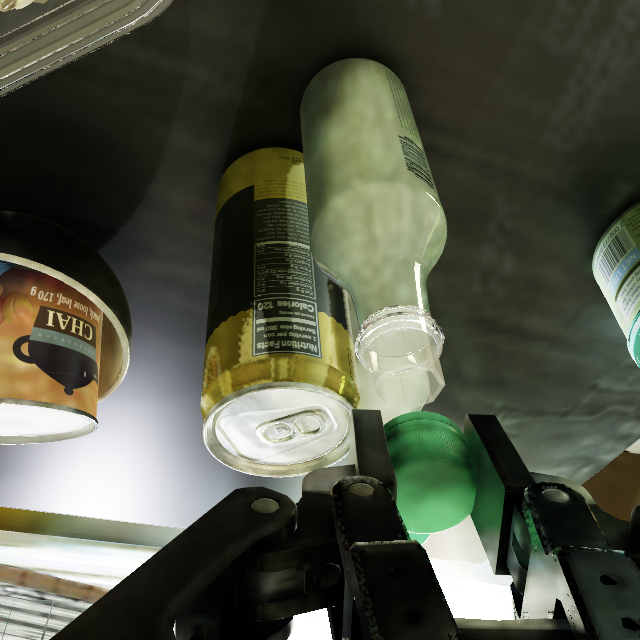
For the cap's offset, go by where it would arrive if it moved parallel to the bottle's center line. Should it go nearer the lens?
Yes
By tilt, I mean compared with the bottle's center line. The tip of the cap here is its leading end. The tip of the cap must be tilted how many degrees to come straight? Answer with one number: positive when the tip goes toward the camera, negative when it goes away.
+20°
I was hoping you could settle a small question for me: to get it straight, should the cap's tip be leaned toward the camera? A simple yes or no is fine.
Yes
